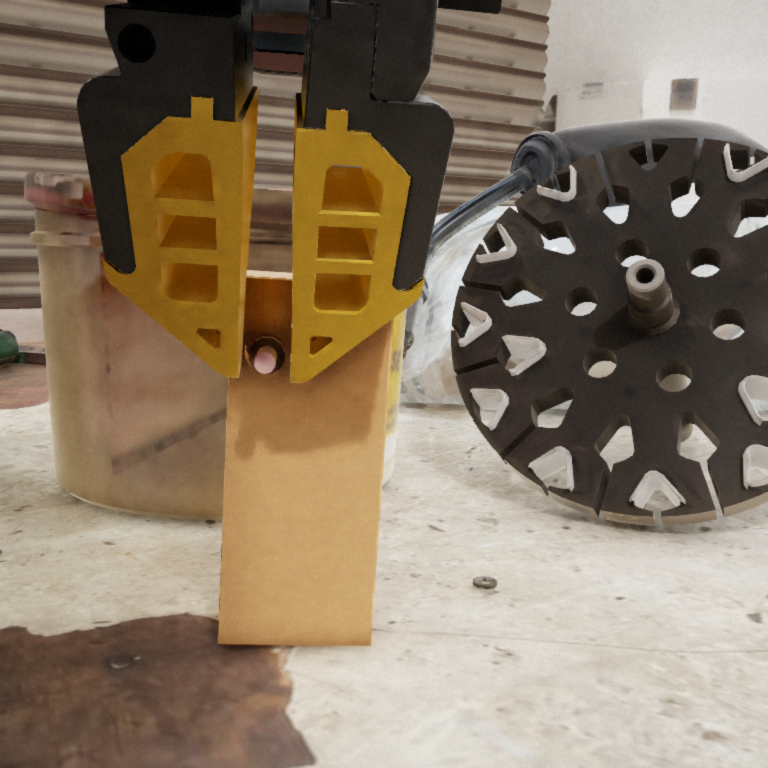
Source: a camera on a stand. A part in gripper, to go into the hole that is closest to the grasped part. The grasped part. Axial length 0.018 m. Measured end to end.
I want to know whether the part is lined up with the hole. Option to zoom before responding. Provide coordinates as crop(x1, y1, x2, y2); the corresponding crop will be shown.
crop(210, 280, 310, 380)
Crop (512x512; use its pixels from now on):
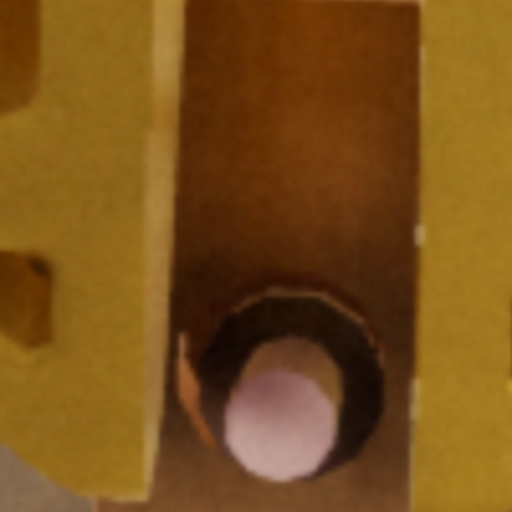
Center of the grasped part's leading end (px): (292, 381)
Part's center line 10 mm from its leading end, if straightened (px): (290, 415)
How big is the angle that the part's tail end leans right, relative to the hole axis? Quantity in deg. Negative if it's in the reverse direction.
-0.4
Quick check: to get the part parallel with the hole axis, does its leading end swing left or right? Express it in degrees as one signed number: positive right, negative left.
-0.4
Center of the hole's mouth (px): (280, 370)
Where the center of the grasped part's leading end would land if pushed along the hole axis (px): (292, 372)
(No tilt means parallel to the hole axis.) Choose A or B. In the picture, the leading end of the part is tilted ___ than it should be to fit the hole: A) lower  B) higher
A
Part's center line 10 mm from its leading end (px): (288, 405)
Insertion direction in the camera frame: [-0.12, -0.18, 0.98]
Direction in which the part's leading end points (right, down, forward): [-0.11, -0.13, 0.98]
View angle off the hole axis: 8.2 degrees
